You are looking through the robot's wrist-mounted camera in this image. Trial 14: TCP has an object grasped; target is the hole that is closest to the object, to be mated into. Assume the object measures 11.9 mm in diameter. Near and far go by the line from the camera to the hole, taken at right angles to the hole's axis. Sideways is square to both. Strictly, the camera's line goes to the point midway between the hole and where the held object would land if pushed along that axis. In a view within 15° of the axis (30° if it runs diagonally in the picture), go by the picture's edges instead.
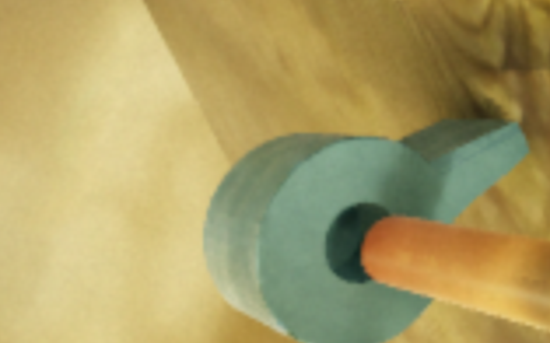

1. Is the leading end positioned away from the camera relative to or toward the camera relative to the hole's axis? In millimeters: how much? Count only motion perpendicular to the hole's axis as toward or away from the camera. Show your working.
Leading end at (386, 248), hole at (362, 242)
Gap along the axis ≈ 0.1 mm
Pushed straight in, it lands at (386, 248)
Its miss has a component of 24.7 px away from the camera
Scale that way ≈ 5.02 px/mm
Offset = 24.7 / 5.02 = 4.9 mm
Final answer: 4.9 mm away

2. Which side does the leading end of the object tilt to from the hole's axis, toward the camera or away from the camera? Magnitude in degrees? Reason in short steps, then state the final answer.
If it were straight, the object would be seen about 26° from end-on
It's seen about 27° from end-on
Its tail end leans 27 - 26 = 1° away from the camera, so its leading end points toward the camera
Final answer: 1° toward

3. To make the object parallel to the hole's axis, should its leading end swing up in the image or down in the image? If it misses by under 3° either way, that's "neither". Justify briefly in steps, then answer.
Leading end at (386, 248)
30 mm back along its center line: (470, 266)
If it were straight, that would be at (466, 268)
The difference has a component of 3.3 px up in the image
At about 6.63 px/mm, that's 3.3 / 6.63 = 0.5 mm
Its tail end leans asin(0.5 / 30) = 1° that way, so its leading end points down in the image
Final answer: neither
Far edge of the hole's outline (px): (396, 251)
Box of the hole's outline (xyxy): [324, 202, 398, 283]
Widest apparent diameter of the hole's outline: 83 px
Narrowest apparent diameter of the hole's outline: 71 px
